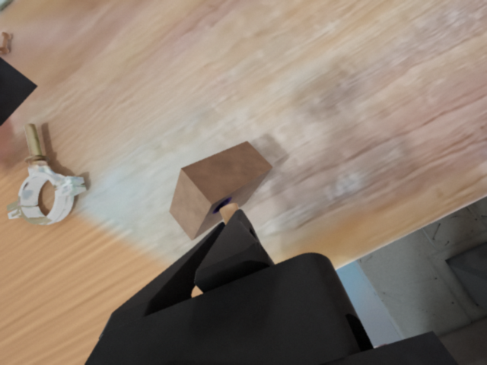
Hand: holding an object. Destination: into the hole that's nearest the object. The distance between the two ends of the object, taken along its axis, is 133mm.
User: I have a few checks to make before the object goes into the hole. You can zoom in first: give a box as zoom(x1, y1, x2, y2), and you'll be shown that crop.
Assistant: zoom(190, 170, 290, 270)
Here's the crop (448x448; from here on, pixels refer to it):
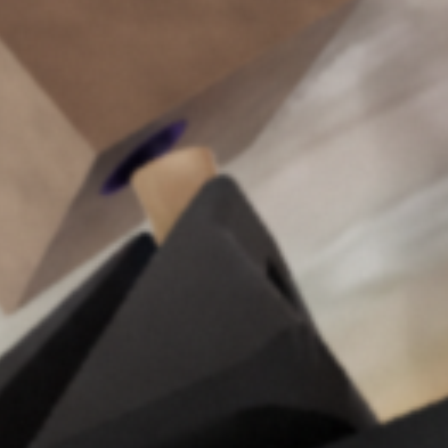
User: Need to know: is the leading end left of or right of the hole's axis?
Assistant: Right
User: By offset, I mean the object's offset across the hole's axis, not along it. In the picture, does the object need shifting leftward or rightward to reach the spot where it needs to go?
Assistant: It needs shifting leftward.
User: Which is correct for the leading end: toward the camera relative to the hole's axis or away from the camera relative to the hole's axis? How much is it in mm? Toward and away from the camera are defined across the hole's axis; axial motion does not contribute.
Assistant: Hard to tell from this view: somewhere between 13 mm toward and 3 mm toward. I'd look again from closer, or from another side.
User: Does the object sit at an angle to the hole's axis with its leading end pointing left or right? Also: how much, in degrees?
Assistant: Right, 19.9 deg
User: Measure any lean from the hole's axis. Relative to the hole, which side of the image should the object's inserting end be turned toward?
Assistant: Left
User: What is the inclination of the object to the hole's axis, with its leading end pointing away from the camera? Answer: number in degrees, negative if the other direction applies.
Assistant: 3.6
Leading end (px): (171, 164)
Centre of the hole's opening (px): (144, 158)
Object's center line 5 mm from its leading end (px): (183, 197)
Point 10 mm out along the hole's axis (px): (188, 208)
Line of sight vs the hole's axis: 77.6 deg
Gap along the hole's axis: 5 mm
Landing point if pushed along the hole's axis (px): (149, 139)
